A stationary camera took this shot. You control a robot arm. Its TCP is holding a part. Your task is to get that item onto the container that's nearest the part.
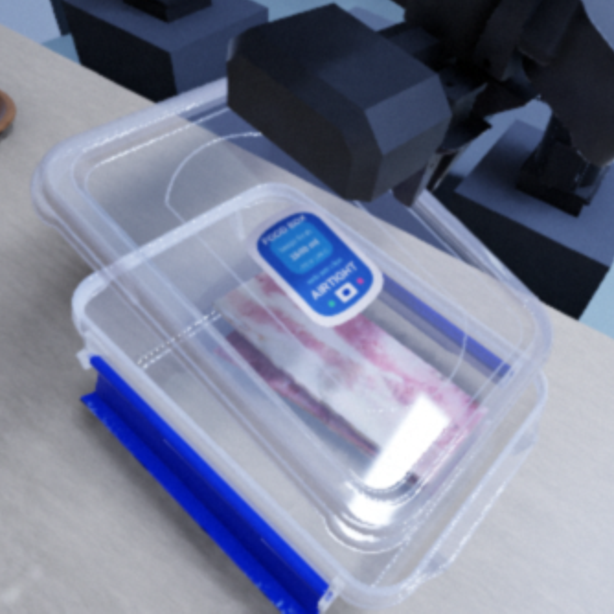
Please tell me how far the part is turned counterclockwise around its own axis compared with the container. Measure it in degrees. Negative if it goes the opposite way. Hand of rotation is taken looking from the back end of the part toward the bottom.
0

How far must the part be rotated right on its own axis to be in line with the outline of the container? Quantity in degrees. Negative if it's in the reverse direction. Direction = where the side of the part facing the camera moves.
0

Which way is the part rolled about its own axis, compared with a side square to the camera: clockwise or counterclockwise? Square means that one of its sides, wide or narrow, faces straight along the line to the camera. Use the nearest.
Clockwise

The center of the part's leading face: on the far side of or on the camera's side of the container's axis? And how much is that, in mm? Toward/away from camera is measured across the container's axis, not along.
Far side, 15 mm

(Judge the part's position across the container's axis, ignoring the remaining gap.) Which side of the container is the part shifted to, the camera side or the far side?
The far side, 15 mm.

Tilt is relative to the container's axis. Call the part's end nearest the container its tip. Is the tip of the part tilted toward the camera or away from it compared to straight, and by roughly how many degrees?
Away from the camera, 11°

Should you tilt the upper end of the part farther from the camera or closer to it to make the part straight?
farther
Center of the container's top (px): [316, 337]
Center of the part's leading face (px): [319, 271]
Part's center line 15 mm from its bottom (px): [326, 254]
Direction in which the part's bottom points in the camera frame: [-0.38, 0.49, 0.78]
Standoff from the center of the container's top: 30 mm
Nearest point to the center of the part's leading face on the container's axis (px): [318, 298]
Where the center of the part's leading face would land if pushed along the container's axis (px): [317, 311]
